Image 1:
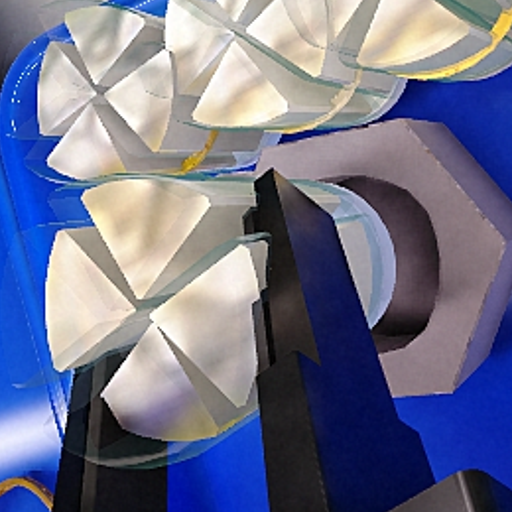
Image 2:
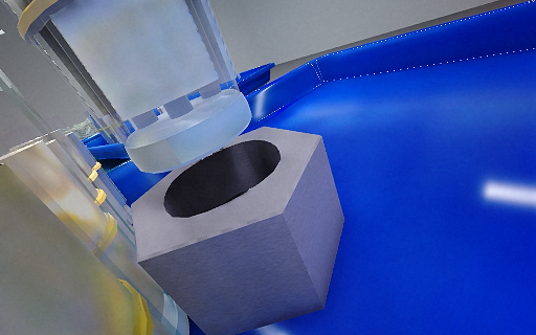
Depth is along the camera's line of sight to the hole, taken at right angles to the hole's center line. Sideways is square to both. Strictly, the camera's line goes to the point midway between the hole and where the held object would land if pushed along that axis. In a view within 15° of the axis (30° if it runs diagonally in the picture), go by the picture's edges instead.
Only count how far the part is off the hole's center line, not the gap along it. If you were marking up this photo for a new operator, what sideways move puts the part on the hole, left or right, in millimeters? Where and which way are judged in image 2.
Right, 1.6 mm
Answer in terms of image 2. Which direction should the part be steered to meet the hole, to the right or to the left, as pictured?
It should be steered to the right.
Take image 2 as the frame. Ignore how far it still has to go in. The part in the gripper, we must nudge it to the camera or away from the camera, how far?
Away from the camera, 2.8 mm.
